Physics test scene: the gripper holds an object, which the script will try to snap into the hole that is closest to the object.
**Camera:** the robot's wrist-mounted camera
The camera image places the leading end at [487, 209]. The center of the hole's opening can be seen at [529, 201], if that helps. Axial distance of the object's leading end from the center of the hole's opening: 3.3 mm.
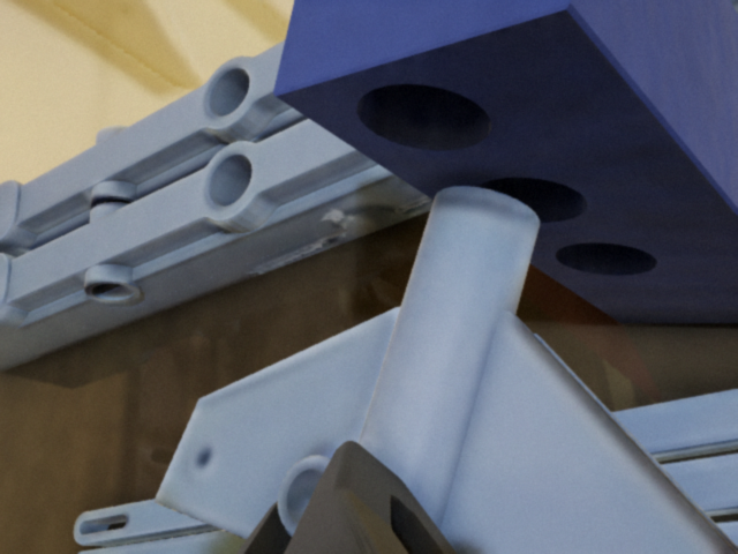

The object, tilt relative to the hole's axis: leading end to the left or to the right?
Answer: Right
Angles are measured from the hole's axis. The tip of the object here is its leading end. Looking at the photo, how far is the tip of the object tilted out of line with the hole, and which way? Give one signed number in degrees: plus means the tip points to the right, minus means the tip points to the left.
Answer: 7.4°
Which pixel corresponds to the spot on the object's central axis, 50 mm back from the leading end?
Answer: [421, 438]
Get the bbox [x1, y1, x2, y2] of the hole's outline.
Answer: [472, 177, 588, 222]
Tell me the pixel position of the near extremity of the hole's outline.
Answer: [533, 178]
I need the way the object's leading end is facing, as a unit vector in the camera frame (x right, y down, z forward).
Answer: [0.30, -0.92, 0.25]
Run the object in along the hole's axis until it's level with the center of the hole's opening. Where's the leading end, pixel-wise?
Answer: [489, 195]
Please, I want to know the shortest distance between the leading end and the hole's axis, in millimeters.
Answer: 8 mm
